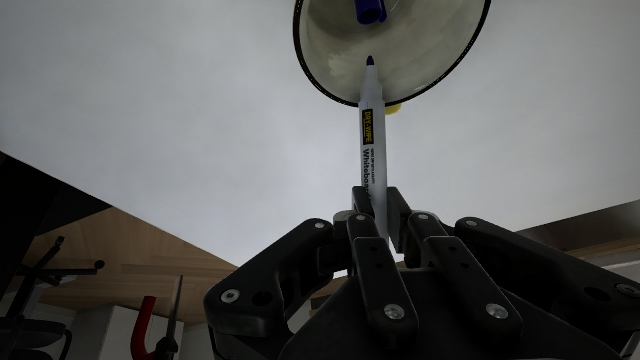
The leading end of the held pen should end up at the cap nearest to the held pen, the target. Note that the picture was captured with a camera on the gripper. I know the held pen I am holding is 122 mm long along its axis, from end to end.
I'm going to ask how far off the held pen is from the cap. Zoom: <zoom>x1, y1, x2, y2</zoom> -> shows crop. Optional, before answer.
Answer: <zoom>300, 0, 450, 150</zoom>
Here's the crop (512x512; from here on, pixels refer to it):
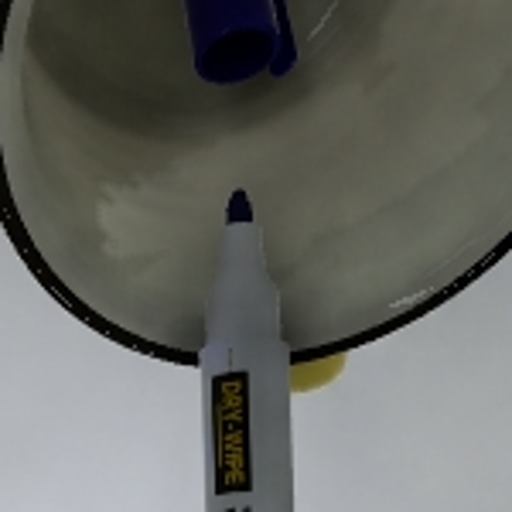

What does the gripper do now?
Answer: Swing the held pen's rear end 8° right and 3° closer to the camera, pivoting on its leading end. Shift the held pen 4.2 mm right and 3.8 mm farther from the camera. Then guide it straight in.
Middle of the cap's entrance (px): (237, 55)
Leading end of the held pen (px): (238, 189)
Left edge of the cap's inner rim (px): (201, 67)
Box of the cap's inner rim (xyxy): [201, 28, 274, 80]
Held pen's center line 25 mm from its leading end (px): (243, 330)
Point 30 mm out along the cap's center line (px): (267, 209)
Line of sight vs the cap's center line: 55°
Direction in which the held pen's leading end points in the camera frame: [-0.02, -1.00, 0.06]
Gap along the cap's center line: 26.9 mm
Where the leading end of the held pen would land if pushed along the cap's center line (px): (211, 49)
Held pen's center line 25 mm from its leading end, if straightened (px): (264, 324)
